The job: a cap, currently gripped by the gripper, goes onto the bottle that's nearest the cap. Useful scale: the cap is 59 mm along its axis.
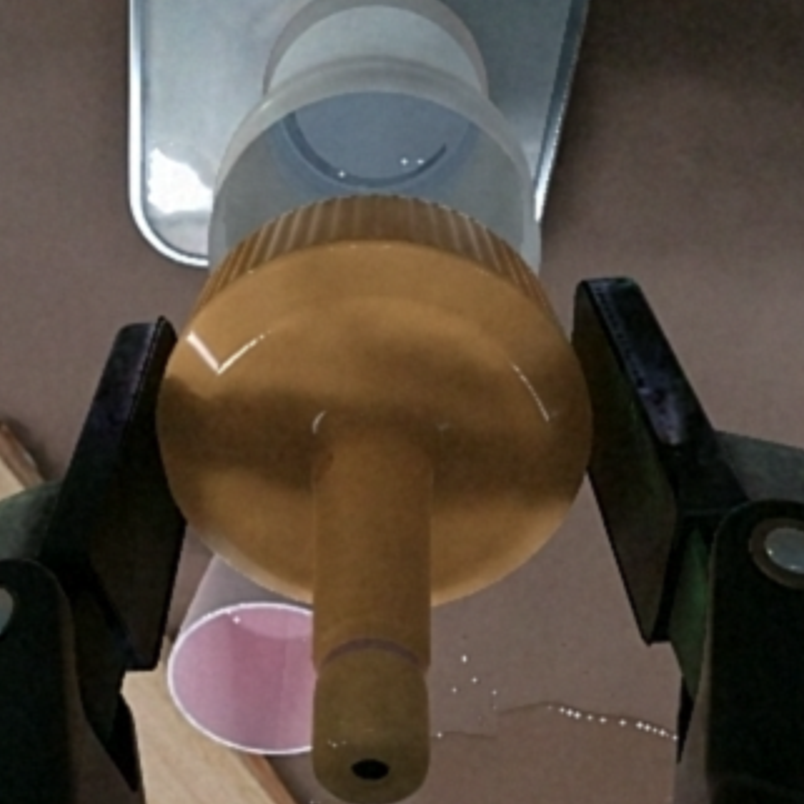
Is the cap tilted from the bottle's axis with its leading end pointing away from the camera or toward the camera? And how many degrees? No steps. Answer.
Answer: 0°

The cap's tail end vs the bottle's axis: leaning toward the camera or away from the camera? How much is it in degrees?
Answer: 0°

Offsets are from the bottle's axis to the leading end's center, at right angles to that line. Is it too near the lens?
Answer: No
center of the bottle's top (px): (374, 230)
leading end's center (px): (372, 375)
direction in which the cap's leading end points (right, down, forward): [0.03, -0.38, 0.92]
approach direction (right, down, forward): [0.02, -0.38, 0.92]
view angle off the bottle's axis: 18°
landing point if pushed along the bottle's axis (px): (372, 318)
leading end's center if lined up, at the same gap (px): (374, 276)
